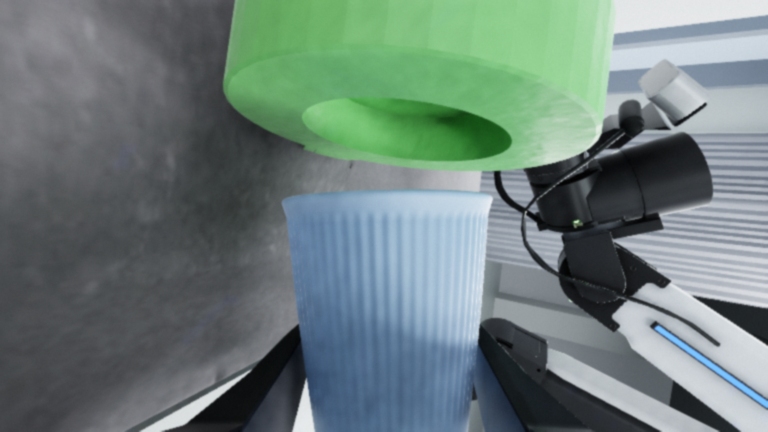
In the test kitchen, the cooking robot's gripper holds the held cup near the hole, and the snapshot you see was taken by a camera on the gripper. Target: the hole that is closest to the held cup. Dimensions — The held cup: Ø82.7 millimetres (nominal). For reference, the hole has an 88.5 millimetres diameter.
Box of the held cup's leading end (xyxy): [281, 188, 491, 205]
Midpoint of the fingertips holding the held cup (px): (388, 326)
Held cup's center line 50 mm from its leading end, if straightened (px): (370, 320)
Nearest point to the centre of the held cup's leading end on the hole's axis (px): (396, 202)
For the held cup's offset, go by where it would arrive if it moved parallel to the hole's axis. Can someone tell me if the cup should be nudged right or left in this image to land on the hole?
It should be nudged right.
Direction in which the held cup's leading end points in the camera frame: [-0.02, -1.00, 0.03]
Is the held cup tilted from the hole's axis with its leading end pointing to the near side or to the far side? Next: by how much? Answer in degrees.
0 degrees
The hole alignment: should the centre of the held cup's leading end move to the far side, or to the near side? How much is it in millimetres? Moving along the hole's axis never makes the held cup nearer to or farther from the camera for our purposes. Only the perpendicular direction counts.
Far side, 9 mm
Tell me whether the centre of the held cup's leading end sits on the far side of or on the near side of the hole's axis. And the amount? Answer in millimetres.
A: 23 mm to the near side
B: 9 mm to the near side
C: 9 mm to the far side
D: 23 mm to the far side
B
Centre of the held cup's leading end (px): (386, 199)
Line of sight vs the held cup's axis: 86 degrees
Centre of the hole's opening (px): (404, 138)
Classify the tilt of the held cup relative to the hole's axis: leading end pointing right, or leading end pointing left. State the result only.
Left
